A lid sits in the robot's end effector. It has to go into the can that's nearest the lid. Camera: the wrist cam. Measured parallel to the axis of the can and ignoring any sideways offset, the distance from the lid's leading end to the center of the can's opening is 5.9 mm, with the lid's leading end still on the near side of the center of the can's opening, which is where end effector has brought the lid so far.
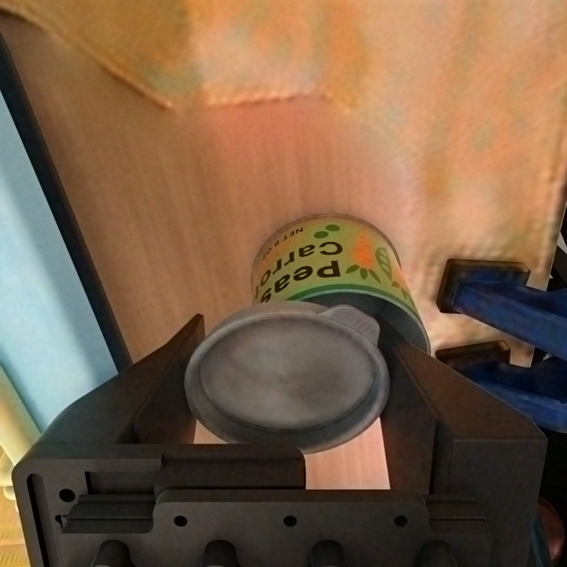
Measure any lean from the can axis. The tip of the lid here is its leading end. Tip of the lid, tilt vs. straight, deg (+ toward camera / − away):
2°
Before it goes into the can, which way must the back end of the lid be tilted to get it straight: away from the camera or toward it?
The back end must be tilted 2° toward the camera.
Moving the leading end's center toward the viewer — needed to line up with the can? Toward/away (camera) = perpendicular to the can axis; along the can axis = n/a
no
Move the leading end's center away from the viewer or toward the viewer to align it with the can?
away
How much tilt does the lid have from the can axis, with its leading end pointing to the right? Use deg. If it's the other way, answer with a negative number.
1
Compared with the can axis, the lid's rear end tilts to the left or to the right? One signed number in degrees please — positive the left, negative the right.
1
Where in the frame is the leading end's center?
(286, 371)
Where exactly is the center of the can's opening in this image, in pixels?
(338, 364)
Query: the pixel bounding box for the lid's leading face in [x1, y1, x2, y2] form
[198, 299, 376, 428]
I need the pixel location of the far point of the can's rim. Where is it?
(341, 424)
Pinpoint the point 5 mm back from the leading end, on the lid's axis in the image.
(286, 382)
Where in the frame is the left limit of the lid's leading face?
(199, 377)
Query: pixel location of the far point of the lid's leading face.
(294, 428)
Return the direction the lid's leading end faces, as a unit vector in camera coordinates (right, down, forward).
[0.00, -0.57, 0.82]
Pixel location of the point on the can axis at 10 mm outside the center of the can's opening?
(341, 385)
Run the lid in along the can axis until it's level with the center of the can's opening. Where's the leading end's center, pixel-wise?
(286, 359)
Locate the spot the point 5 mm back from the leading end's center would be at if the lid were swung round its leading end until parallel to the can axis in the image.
(287, 381)
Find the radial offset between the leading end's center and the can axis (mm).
18.4 mm
